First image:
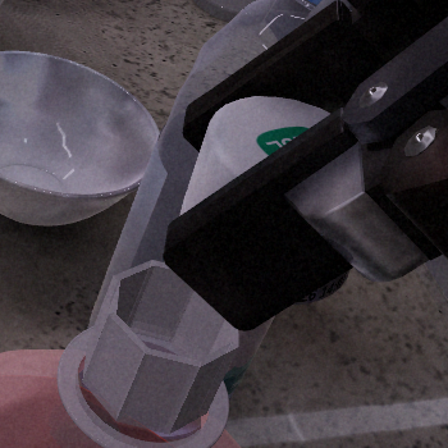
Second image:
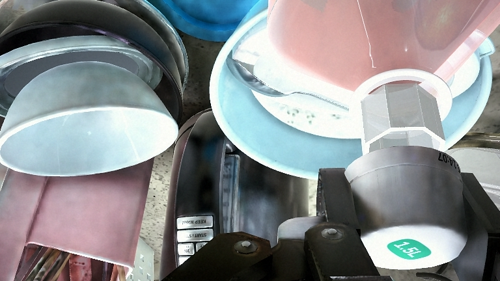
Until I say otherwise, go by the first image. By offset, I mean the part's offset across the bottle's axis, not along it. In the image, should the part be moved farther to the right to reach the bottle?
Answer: No
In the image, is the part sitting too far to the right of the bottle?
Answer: Yes
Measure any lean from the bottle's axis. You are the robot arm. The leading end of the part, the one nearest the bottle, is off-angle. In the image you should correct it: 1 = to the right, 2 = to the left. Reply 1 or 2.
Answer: 2
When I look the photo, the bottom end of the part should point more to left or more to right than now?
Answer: left
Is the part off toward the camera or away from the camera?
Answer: away from the camera
